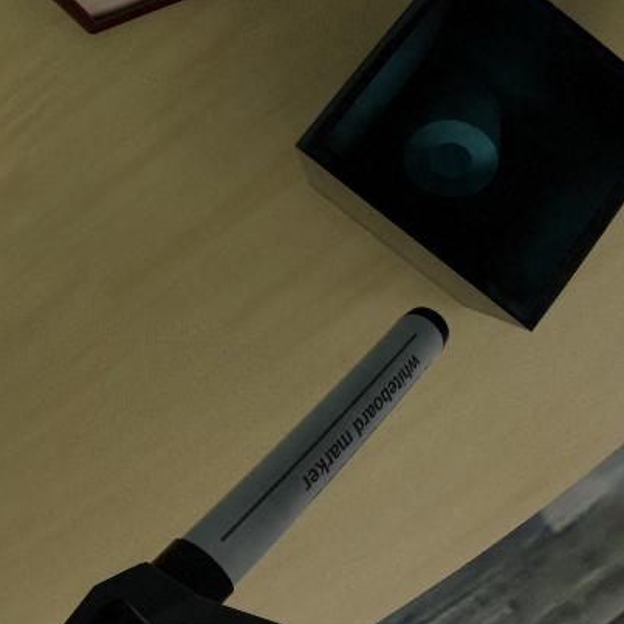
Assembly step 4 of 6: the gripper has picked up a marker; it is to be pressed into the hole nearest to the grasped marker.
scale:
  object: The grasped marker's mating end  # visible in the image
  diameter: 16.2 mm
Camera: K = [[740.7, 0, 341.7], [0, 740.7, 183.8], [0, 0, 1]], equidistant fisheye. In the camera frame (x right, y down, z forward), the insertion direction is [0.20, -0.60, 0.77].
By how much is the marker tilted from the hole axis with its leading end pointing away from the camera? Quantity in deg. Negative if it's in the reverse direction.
8
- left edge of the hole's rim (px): (429, 157)
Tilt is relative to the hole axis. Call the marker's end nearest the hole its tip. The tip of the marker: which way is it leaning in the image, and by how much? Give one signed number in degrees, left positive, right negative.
-22°
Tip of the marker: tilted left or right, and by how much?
Right by 22°
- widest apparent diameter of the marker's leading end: 48 px
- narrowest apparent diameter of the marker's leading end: 34 px
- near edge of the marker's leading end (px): (433, 307)
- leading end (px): (429, 325)
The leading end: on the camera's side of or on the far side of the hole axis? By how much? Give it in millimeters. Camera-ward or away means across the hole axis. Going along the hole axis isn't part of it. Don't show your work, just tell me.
camera's side, 3 mm
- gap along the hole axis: 91 mm
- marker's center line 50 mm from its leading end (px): (338, 425)
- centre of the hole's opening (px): (450, 160)
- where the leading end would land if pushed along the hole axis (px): (454, 155)
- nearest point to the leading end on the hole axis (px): (424, 330)
